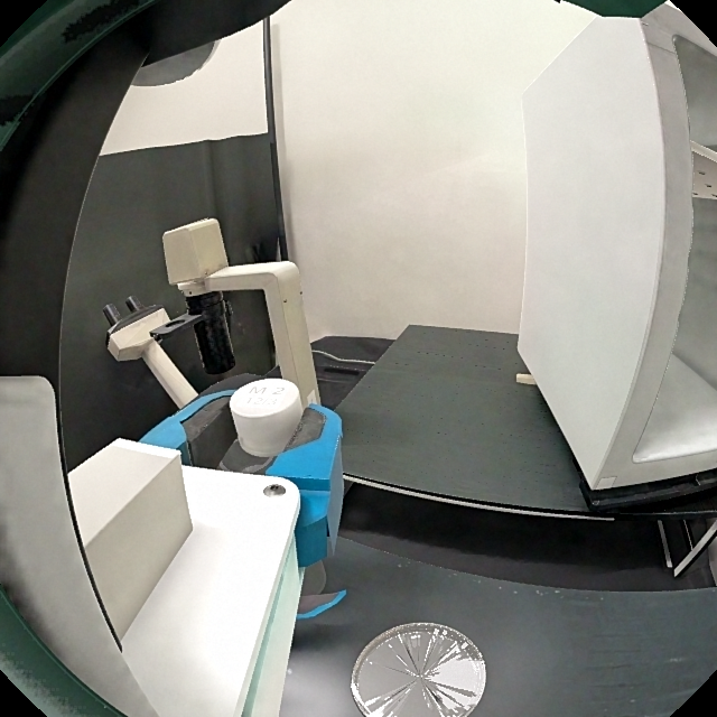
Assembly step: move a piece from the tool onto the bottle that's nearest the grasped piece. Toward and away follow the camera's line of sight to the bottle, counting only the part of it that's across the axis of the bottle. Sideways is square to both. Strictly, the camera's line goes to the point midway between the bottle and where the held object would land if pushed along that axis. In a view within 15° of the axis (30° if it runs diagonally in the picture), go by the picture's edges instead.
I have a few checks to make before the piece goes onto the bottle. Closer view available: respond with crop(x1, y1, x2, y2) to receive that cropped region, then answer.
crop(170, 340, 360, 530)
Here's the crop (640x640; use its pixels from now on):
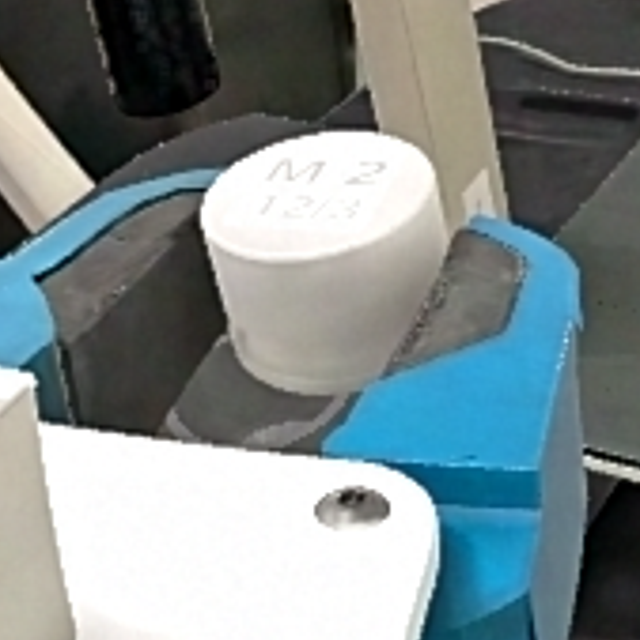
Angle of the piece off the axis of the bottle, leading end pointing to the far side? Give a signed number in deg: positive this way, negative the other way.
1
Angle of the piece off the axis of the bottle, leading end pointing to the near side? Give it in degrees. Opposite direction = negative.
-1
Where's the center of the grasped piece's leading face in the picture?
(346, 316)
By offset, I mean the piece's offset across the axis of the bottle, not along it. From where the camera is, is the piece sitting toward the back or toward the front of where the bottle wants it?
back
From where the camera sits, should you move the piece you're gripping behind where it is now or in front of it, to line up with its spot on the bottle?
In front
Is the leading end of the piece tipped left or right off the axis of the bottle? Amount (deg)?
left, 1 degree
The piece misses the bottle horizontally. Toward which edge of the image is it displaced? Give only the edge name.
right
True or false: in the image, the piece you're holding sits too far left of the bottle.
False
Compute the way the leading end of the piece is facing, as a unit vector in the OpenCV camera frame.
[0.05, 0.90, 0.43]
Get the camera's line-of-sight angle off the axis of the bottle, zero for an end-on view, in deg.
52 degrees
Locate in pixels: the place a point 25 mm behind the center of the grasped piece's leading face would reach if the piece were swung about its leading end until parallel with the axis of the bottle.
(316, 197)
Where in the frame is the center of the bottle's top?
(257, 384)
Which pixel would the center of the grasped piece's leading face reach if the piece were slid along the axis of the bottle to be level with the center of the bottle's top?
(351, 337)
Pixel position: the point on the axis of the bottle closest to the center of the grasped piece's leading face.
(250, 364)
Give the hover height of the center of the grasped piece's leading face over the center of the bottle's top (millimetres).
4.6 mm
